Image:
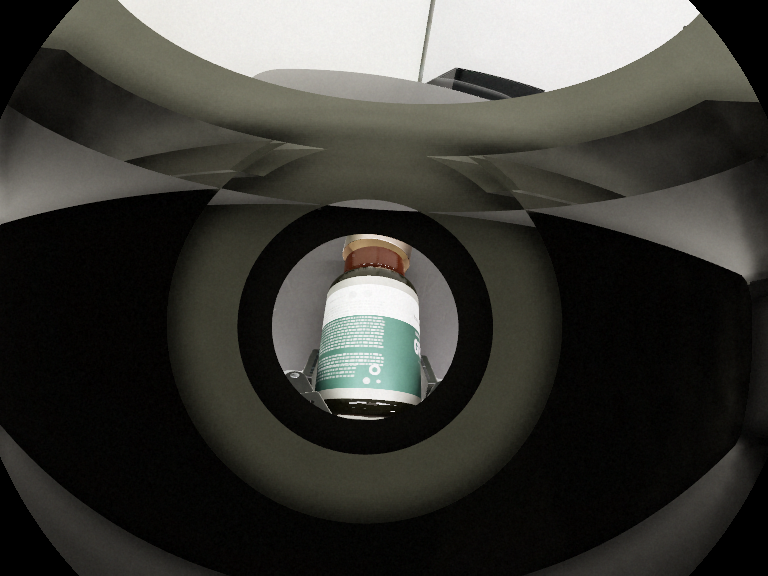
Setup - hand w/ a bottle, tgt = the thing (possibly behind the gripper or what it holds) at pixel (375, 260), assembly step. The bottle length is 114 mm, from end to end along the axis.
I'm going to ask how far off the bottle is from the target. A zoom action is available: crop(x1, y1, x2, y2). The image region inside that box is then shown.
crop(260, 220, 520, 480)
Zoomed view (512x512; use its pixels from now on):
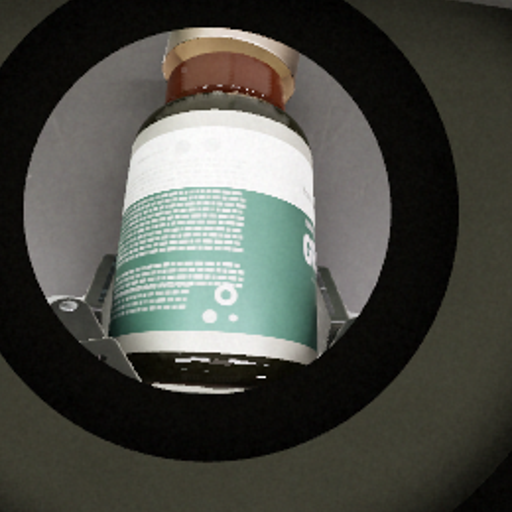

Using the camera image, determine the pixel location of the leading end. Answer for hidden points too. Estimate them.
[225, 91]

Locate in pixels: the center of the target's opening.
[227, 79]

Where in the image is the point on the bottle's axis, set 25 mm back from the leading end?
[222, 145]

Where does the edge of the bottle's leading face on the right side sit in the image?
[283, 97]

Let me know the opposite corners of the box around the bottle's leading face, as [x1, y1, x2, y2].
[166, 51, 283, 124]

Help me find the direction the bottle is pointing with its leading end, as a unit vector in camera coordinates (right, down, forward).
[0.03, -0.83, 0.56]

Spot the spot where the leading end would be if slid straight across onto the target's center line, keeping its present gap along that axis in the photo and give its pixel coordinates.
[225, 91]

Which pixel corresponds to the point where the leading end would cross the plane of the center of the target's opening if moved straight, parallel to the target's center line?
[227, 79]

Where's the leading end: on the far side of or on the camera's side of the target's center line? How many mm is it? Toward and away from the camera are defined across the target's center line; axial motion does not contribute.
0.2 mm to the camera's side

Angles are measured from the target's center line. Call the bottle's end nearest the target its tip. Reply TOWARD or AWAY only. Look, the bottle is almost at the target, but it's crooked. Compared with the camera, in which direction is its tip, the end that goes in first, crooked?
AWAY

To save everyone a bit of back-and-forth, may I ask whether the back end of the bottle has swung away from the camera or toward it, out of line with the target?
Toward

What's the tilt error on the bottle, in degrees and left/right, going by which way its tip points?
6° left

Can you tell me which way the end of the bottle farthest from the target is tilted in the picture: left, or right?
Right

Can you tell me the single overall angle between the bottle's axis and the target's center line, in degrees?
8
